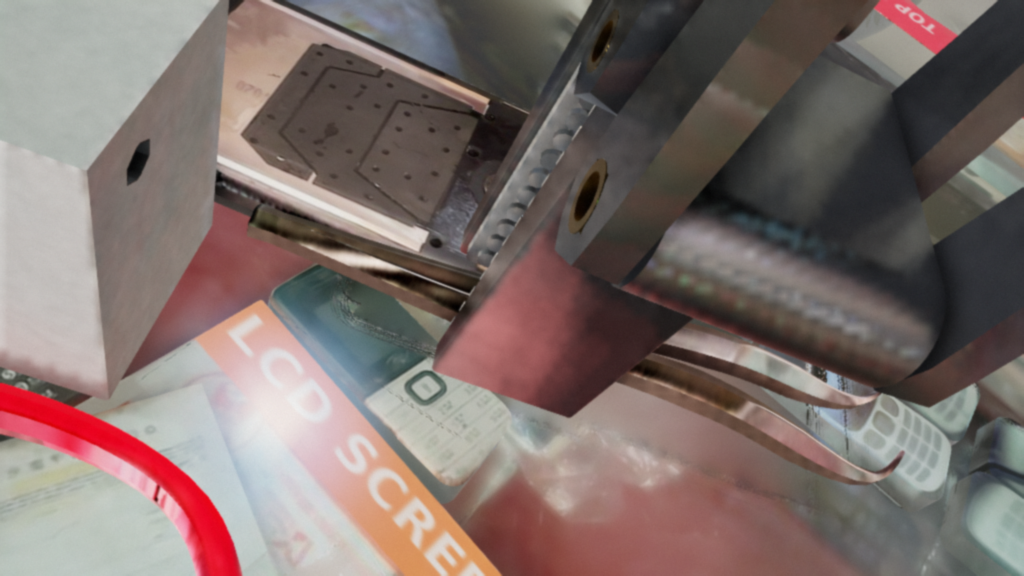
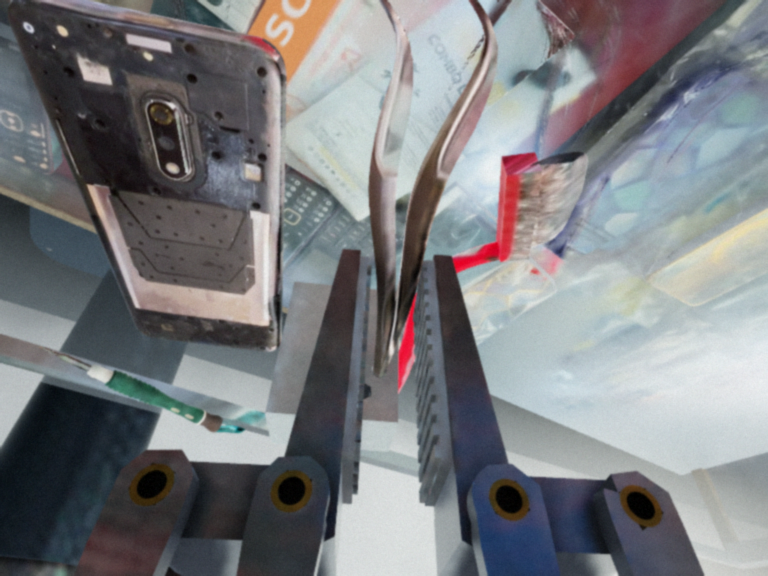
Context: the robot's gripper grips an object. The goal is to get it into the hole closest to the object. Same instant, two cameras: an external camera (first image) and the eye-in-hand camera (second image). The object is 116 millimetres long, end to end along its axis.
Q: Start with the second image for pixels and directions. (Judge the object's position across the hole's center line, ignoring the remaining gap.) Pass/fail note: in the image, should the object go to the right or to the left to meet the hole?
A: To the left

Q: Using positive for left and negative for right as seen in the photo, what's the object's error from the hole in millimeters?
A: -5.1 mm

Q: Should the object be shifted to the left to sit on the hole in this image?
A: Yes

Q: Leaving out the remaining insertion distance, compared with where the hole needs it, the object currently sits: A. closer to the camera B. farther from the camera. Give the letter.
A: A
